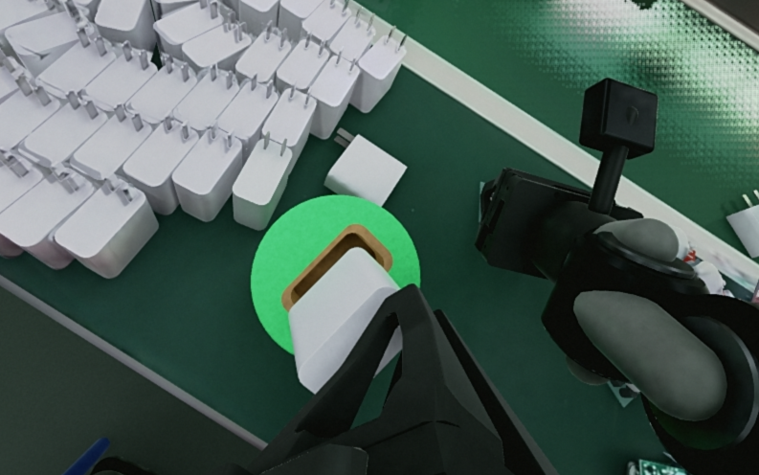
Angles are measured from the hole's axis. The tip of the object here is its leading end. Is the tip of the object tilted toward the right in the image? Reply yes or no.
no
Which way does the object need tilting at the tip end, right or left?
Right
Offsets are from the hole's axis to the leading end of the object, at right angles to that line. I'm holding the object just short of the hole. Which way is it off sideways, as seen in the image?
Left.
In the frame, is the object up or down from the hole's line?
It's down from the line in the frame.
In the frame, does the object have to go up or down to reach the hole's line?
It has to go up in the frame.
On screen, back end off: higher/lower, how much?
Lower, 12°
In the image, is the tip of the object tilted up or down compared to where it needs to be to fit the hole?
up
